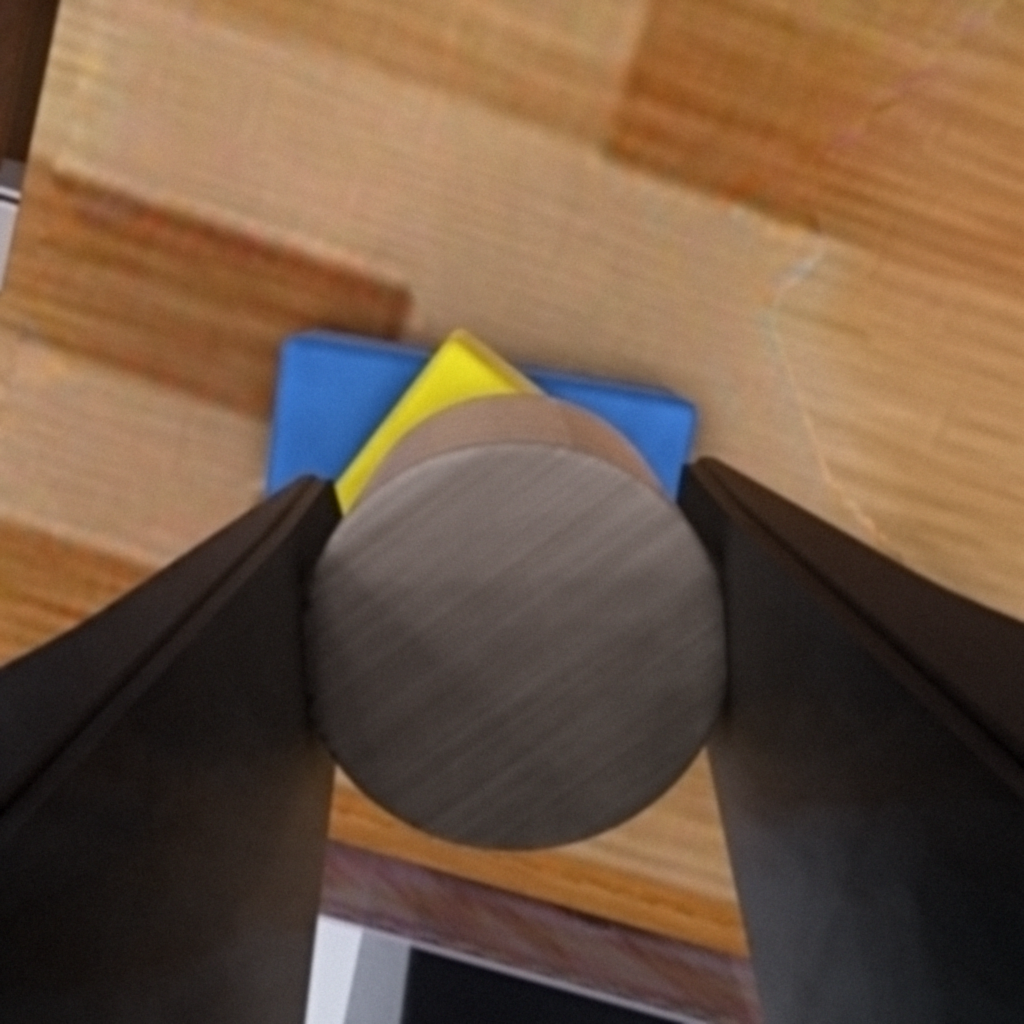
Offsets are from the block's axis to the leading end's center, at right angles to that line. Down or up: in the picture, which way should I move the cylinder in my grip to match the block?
down
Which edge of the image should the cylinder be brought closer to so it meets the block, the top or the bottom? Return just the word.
bottom
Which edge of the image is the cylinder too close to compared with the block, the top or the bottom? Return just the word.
top
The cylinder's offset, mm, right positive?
3.7 mm
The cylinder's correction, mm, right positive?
-3.7 mm
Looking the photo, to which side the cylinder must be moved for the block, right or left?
Left
